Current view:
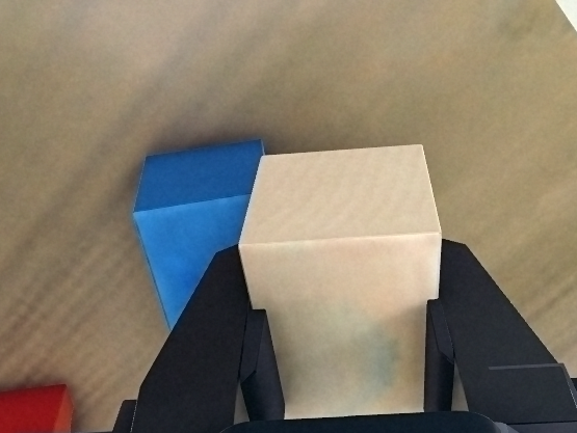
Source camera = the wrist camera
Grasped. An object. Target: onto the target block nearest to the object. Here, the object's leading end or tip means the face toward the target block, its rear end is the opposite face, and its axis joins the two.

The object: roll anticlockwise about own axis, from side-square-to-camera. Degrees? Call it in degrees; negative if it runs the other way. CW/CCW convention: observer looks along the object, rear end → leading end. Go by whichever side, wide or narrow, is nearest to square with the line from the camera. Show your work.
Across its leading end, its midline runs from (282, 278) to (420, 271)
Square to the camera, that would run from (282, 276) to (420, 273)
So it's rolled about 2° anticlockwise
=> +2

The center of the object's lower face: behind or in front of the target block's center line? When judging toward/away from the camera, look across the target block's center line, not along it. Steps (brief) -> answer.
Leading end at (350, 275), target block at (227, 309)
Gap along the axis ≈ 9.6 mm
Pushed straight on, it lands at (342, 250)
Its miss has a component of 36.3 px toward the viewer
Scale that way ≈ 3.4 px/mm
Offset = 36.3 / 3.4 = 10.7 mm
=> in front

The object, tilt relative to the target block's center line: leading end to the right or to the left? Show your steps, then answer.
Leading end at (350, 275)
20 mm back along its center line: (352, 342)
If it were straight, that would be at (372, 336)
The difference has a component of 19.8 px to the left
At about 5.24 px/mm, that's 19.8 / 5.24 = 3.8 mm
Its rear end leans asin(3.8 / 20) = 11° that way, so its leading end points to the right
=> right

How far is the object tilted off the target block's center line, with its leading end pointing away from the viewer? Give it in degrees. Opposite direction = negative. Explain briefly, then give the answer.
Leading end at (350, 275)
20 mm back along its center line: (352, 342)
If it were straight, that would be at (372, 336)
The difference has a component of 3.6 px away from the viewer
At about 3.86 px/mm, that's 3.6 / 3.86 = 0.9 mm
Its rear end leans asin(0.9 / 20) = 3° that way, so its leading end points toward the viewer
=> -3

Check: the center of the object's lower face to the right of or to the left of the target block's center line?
right

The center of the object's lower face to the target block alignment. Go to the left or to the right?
left

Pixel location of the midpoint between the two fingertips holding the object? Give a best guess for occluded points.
(346, 279)

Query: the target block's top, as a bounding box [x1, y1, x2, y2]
[129, 189, 302, 404]

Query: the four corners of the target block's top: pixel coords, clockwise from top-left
(129, 212), (272, 189), (302, 383), (191, 404)

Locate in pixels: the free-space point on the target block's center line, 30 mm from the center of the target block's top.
(231, 406)

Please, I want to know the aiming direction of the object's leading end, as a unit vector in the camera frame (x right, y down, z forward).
[0.02, -0.61, 0.79]
